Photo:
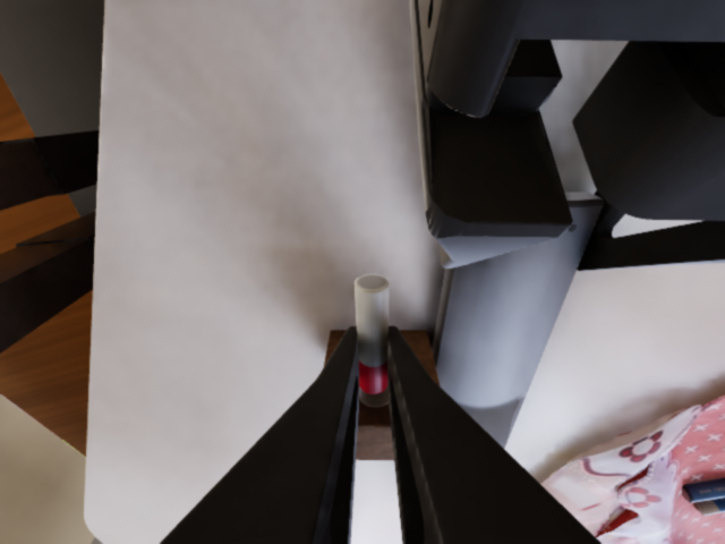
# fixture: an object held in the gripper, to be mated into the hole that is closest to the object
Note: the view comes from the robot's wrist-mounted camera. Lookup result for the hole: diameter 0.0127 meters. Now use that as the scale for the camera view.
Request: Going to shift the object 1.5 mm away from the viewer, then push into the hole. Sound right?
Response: Yes. It's already straight, so go ahead.
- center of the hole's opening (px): (375, 391)
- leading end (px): (373, 385)
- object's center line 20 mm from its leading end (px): (372, 343)
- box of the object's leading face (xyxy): [359, 375, 387, 397]
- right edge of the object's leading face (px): (387, 385)
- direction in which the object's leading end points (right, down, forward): [0.03, 0.87, 0.49]
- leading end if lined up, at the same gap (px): (375, 382)
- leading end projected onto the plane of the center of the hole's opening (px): (373, 394)
